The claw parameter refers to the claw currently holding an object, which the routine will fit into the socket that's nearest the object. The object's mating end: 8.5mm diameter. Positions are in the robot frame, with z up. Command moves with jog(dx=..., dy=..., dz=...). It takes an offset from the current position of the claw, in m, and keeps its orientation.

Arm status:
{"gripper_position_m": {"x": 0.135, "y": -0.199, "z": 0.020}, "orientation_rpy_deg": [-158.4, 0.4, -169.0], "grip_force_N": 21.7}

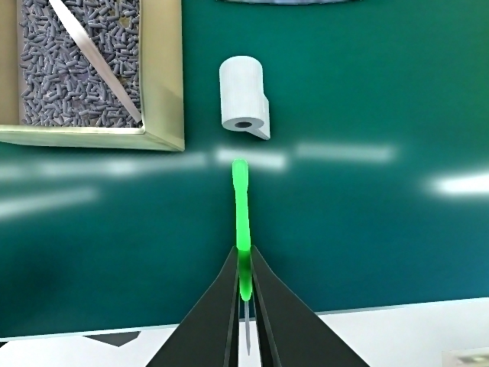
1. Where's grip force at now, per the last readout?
21.7 N
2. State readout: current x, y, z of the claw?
{"x": 0.135, "y": -0.199, "z": 0.020}
